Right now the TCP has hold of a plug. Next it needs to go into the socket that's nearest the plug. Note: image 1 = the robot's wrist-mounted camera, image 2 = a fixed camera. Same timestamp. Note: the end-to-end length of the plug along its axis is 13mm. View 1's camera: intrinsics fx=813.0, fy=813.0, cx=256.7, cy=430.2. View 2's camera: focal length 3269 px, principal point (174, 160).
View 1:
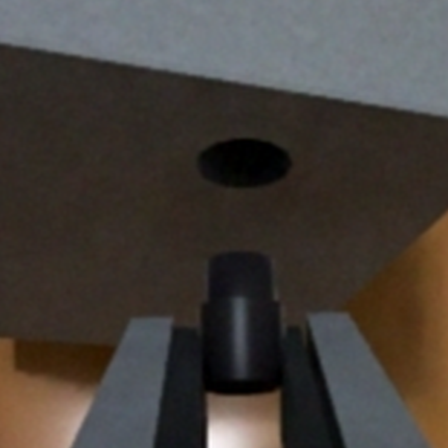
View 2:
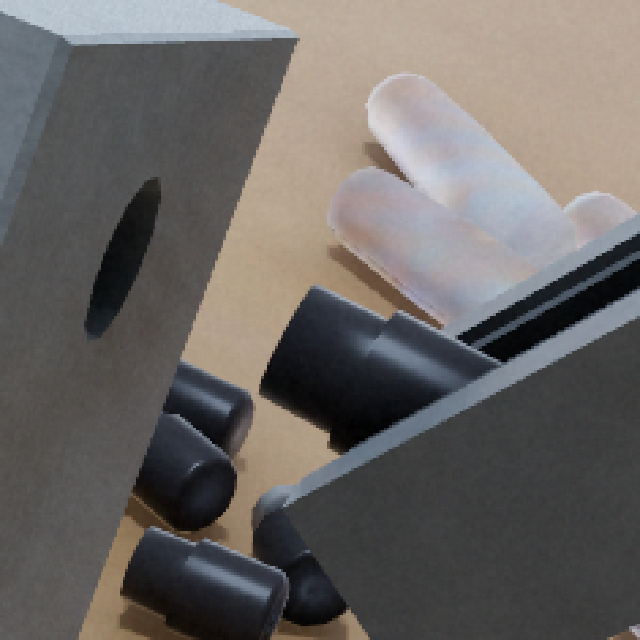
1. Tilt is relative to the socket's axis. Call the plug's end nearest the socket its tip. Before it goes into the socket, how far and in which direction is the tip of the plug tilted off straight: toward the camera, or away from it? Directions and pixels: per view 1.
6° toward the camera
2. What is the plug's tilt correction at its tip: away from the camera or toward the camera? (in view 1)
The tip needs 6° away from the camera.
